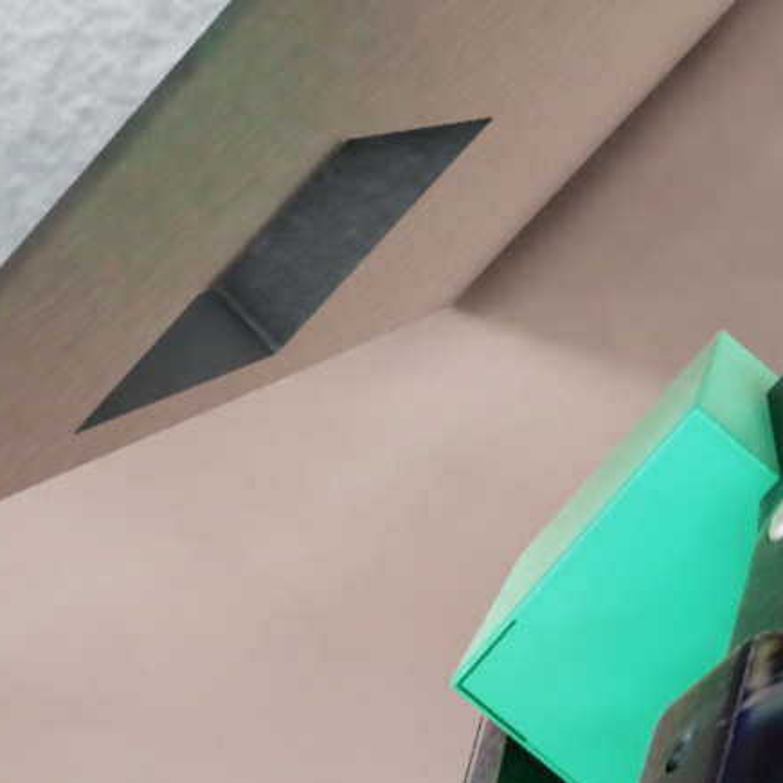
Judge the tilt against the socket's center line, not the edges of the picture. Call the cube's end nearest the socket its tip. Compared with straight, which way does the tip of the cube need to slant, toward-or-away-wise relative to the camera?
Away from the camera

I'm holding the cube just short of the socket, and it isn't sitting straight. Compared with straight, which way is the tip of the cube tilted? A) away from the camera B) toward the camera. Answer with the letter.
B

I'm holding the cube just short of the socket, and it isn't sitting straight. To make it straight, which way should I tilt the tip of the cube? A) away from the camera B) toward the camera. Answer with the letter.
A

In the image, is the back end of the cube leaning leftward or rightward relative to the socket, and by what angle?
Rightward, 5°

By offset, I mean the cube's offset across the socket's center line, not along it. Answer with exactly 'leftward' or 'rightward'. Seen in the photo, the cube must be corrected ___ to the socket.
leftward

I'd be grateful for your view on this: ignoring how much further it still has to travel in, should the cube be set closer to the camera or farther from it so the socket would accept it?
closer
